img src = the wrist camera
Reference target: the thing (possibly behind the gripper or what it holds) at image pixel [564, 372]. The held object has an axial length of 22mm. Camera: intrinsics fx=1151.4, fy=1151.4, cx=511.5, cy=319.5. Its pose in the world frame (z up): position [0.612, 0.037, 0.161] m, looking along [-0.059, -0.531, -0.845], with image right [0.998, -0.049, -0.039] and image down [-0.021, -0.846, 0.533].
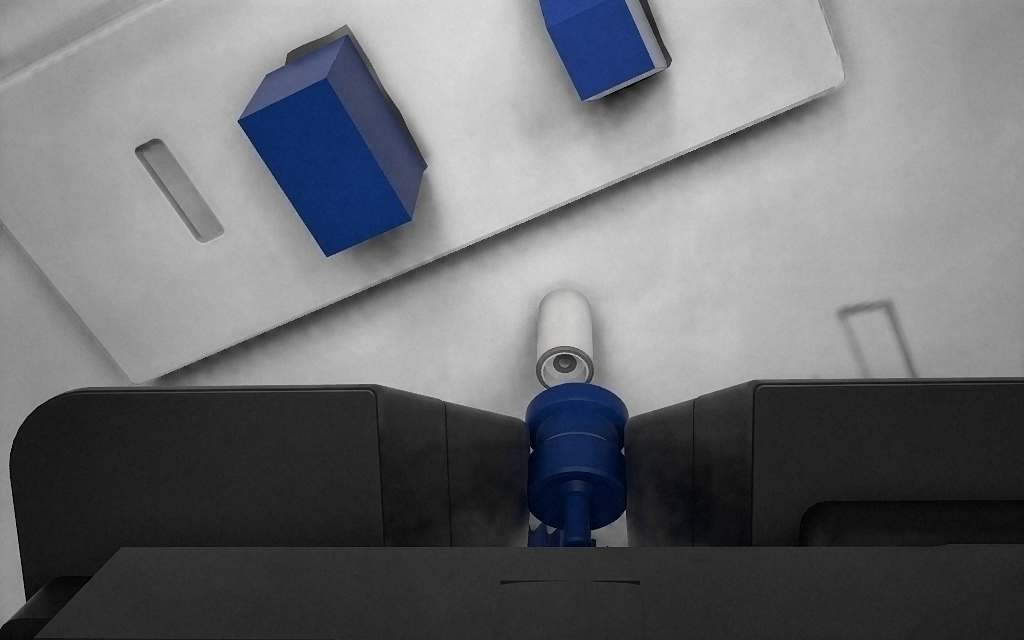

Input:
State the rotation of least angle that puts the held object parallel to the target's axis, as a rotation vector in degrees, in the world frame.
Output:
[-10, 1, 0]

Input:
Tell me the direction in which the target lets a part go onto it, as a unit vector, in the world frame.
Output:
[0.00, 0.00, -1.00]
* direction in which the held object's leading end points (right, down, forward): [0.04, -0.67, 0.74]

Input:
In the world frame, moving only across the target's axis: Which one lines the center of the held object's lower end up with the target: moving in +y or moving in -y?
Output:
+y

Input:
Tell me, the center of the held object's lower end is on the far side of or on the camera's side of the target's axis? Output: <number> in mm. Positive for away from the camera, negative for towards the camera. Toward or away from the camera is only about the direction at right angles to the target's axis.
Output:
1.6
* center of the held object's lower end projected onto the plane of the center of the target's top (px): (576, 381)
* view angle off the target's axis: 34.8°

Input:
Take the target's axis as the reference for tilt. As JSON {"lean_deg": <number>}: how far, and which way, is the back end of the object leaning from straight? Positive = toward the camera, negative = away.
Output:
{"lean_deg": -10.2}

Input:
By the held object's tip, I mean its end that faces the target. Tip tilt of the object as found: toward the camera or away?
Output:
As found, the tip is tilted 10.2° toward the camera.
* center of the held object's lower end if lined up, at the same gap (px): (564, 407)

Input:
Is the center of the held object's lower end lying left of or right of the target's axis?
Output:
right

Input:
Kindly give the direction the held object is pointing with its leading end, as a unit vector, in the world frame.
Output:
[0.01, 0.18, -0.98]
